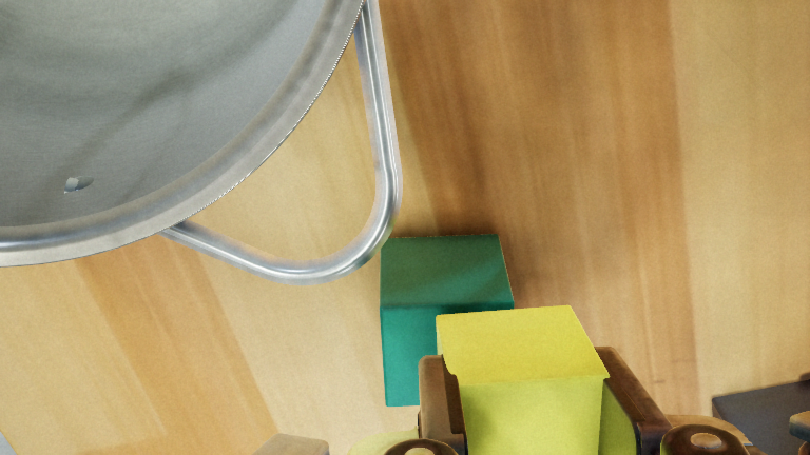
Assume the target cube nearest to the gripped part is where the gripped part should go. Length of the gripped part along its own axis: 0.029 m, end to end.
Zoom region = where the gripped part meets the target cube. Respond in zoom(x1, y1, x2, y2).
zoom(390, 65, 780, 455)
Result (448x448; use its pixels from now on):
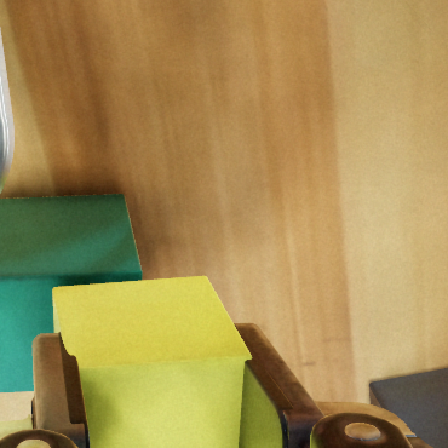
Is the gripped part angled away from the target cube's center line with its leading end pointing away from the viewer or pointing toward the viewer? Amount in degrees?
10° away
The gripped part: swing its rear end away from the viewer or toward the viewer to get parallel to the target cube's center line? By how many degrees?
10° away
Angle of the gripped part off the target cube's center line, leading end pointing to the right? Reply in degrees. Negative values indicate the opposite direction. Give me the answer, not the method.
-4
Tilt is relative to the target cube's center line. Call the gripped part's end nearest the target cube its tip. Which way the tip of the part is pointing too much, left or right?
It points too much to the left.
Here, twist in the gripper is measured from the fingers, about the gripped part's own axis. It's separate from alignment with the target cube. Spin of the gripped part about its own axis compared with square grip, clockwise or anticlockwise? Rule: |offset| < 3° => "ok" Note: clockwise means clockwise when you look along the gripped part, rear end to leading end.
ok
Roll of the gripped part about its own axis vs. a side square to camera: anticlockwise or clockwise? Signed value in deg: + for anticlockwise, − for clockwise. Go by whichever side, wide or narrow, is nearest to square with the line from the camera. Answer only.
-16
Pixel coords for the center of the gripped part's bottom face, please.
[130, 347]
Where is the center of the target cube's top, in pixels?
[65, 335]
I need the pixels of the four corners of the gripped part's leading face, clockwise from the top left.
[51, 285], [207, 274], [204, 405], [57, 417]
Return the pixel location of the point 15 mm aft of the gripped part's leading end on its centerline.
[145, 391]
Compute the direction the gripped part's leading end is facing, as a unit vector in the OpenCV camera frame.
[-0.06, -0.35, 0.93]
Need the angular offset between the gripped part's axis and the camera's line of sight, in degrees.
32
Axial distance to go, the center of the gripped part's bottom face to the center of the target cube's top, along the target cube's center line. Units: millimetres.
5.0 mm
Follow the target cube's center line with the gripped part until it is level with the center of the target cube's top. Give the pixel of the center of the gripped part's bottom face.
[127, 330]
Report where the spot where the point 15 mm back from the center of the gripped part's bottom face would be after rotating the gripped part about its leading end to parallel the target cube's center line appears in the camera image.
[141, 403]
